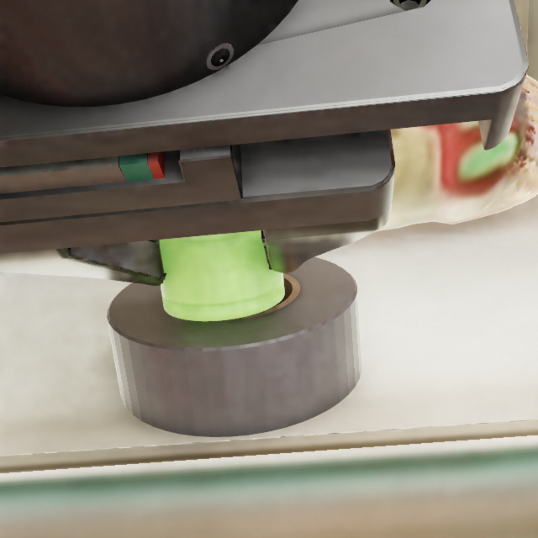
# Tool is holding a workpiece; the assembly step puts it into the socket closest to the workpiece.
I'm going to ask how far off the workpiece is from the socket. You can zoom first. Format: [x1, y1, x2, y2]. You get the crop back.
[110, 170, 360, 420]
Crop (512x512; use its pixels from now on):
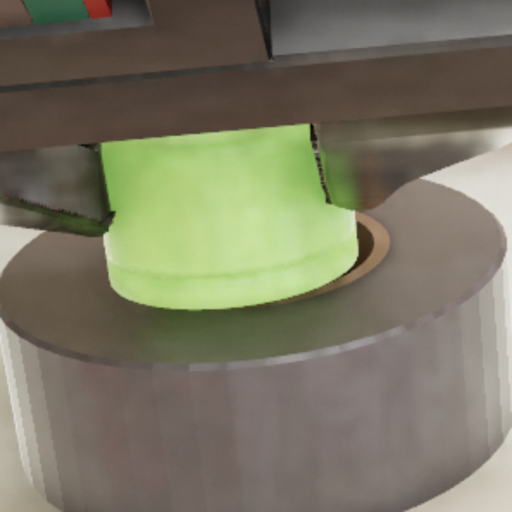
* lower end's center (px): (234, 266)
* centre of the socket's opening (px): (250, 252)
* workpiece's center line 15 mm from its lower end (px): (220, 146)
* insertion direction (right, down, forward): [0.09, 0.93, 0.35]
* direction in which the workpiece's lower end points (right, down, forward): [0.10, 0.95, 0.30]
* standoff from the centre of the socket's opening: 5 mm
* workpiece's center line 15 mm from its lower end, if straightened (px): (220, 147)
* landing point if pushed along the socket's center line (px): (239, 302)

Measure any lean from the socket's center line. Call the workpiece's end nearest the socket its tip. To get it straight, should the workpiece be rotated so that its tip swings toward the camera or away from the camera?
Away from the camera

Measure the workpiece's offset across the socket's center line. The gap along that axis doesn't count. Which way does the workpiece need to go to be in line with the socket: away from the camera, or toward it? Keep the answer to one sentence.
It needs to go away from the camera.

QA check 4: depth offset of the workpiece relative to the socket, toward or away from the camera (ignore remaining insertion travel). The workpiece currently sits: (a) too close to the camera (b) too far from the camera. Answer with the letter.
a
